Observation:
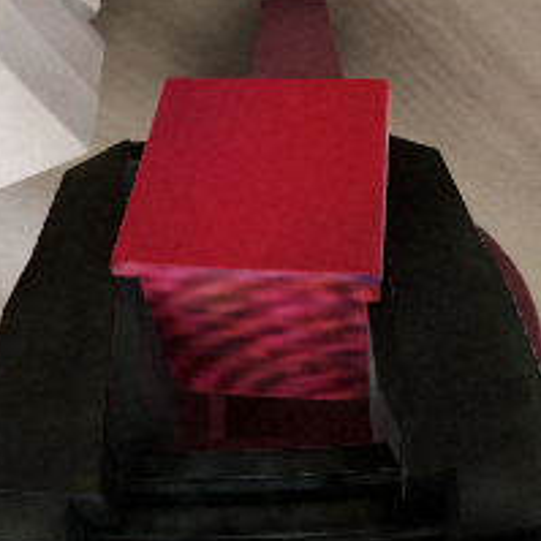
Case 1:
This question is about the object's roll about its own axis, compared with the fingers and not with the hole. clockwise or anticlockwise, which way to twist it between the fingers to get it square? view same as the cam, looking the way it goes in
anticlockwise
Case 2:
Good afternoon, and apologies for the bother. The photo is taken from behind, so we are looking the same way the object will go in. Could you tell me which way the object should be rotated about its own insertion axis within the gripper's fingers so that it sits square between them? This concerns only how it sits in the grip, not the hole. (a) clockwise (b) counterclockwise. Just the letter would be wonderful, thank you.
b
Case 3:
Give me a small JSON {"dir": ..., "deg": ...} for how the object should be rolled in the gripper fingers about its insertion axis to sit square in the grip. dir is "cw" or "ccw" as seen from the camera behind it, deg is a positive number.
{"dir": "ccw", "deg": 7.8}
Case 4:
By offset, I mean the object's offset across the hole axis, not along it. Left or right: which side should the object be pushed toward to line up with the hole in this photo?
right
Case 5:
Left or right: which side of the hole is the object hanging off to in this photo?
left
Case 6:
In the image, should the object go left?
No
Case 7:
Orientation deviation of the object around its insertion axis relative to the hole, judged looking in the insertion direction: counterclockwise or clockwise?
clockwise
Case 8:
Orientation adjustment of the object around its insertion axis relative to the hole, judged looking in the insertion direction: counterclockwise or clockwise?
counterclockwise
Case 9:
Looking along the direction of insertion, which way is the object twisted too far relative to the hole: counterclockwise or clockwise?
clockwise
